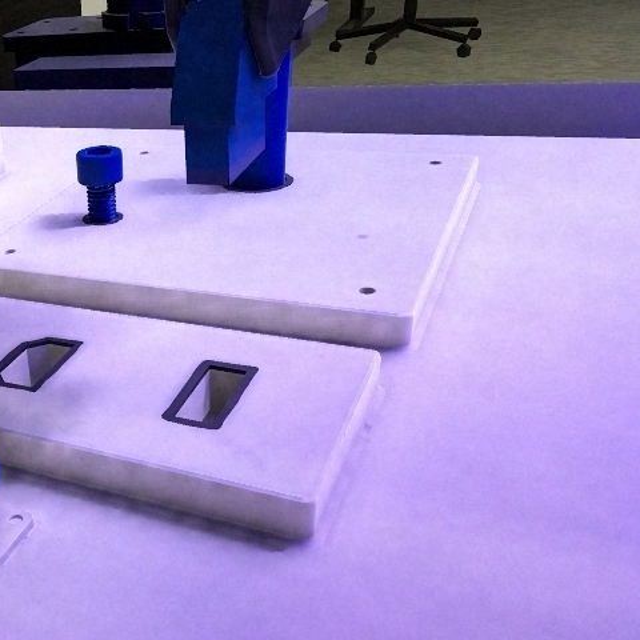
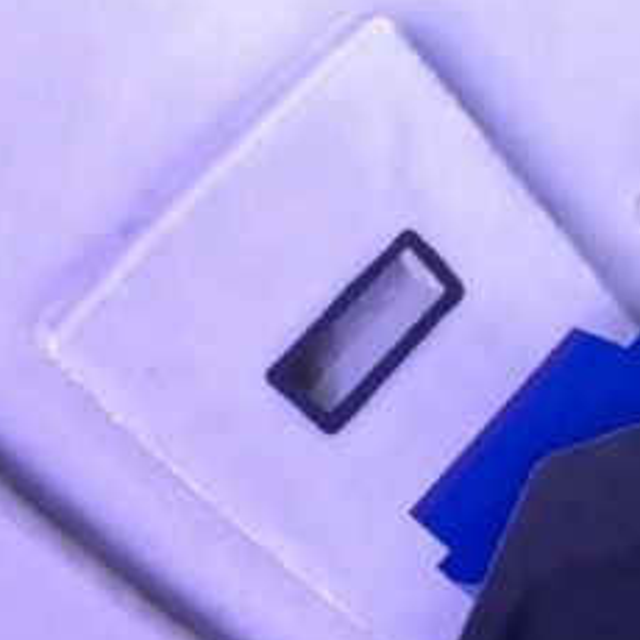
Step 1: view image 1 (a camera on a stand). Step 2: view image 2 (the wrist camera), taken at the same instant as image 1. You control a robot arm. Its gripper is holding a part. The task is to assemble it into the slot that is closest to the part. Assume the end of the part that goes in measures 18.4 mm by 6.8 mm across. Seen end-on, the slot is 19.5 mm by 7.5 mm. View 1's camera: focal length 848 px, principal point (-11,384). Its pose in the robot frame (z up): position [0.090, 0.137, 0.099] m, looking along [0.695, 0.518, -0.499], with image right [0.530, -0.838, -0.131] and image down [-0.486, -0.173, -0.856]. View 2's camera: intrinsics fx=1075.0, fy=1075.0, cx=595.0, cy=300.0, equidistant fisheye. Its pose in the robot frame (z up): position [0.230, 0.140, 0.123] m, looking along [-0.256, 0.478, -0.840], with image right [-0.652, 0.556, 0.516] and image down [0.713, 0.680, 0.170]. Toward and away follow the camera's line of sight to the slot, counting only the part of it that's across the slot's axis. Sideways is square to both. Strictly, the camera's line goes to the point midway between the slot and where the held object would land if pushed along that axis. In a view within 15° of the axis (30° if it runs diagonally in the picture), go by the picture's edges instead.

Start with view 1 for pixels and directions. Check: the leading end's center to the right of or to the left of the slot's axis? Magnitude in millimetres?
right, 2.5 mm
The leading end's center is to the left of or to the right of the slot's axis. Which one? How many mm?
right, 2.5 mm
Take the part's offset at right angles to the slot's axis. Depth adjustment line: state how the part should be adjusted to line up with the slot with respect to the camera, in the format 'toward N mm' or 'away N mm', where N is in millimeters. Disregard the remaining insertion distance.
toward 1.4 mm
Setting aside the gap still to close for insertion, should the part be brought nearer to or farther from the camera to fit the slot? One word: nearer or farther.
nearer
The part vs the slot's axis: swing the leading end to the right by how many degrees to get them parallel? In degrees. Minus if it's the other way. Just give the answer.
-1
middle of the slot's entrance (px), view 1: (210,392)
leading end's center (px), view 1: (227,165)
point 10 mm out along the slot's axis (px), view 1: (210,344)
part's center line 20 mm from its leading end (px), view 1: (225,32)
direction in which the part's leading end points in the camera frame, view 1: [0.15, 0.85, 0.50]
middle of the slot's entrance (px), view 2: (369,331)
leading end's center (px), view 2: (519,445)
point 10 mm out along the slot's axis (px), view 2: (401,351)
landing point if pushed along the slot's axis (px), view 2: (344,334)
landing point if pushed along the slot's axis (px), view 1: (225,388)
